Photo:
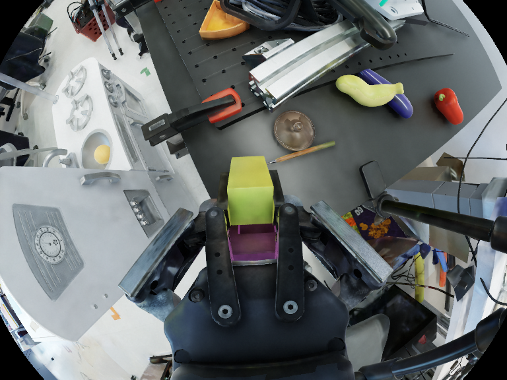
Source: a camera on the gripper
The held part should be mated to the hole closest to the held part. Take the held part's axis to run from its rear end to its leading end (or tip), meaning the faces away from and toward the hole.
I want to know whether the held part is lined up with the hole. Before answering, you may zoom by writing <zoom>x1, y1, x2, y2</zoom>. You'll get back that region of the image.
<zoom>190, 170, 310, 290</zoom>
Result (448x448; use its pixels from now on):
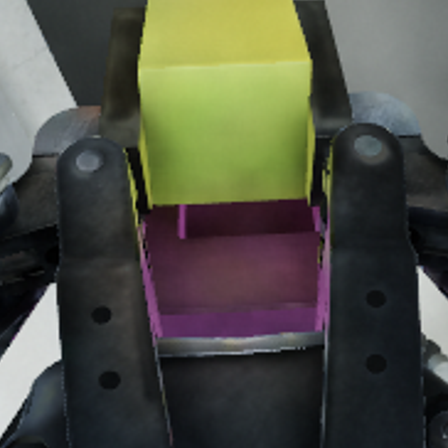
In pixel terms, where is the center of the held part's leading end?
[223, 119]
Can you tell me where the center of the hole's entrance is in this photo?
[246, 136]
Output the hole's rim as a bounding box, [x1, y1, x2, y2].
[178, 59, 330, 238]
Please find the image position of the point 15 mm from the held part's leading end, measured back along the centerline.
[221, 59]
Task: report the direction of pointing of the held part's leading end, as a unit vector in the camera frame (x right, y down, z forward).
[0.02, 0.88, 0.48]
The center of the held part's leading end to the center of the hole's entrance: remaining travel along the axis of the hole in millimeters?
5.5 mm
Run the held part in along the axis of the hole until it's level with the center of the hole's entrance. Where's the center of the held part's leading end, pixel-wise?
[224, 138]
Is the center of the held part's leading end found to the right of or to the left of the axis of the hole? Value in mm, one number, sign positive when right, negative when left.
-4.9
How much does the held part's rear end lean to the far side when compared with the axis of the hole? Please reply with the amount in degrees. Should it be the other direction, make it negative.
6
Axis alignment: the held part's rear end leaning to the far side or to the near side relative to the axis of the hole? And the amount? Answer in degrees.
6° to the far side
